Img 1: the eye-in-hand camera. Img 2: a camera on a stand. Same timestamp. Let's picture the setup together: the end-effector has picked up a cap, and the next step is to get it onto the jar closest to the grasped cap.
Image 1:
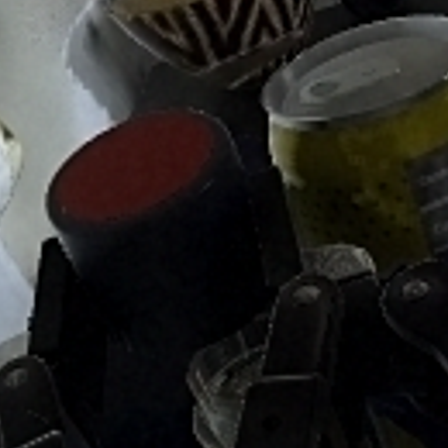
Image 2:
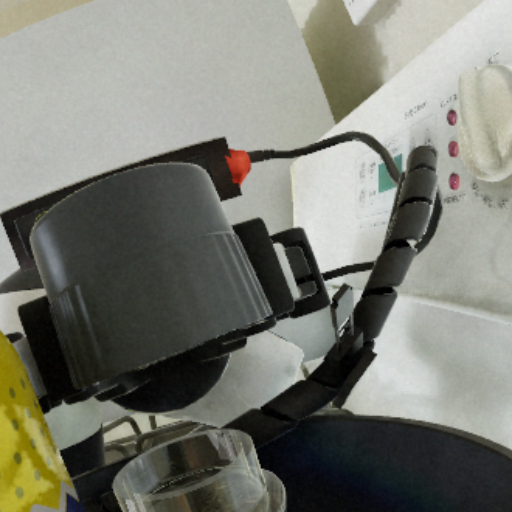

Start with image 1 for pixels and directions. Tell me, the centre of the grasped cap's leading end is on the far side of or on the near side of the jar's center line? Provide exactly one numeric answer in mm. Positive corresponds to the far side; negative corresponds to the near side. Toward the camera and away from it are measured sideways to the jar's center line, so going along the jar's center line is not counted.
+2
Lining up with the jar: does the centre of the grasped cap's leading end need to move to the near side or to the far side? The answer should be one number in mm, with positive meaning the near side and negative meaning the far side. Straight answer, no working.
+2
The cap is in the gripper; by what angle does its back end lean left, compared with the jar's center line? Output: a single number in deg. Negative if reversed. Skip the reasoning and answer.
0
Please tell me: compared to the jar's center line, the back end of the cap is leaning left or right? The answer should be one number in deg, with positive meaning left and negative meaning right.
0
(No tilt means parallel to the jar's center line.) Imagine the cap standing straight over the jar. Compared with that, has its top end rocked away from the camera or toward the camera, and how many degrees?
Toward the camera, 9 degrees.
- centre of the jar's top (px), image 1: (252, 356)
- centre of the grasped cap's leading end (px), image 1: (189, 282)
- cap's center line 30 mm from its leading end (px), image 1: (140, 178)
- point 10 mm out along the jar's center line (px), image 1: (237, 324)
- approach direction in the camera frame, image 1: [0.38, 0.79, 0.48]
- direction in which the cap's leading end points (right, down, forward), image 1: [0.35, 0.71, 0.61]
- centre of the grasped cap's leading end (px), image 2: (173, 351)
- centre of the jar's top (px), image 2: (181, 461)
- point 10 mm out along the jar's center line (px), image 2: (167, 420)
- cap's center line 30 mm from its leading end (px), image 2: (123, 220)
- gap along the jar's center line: 24 mm
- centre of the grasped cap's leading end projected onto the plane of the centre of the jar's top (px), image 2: (207, 452)
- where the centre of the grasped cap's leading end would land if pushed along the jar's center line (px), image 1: (228, 362)
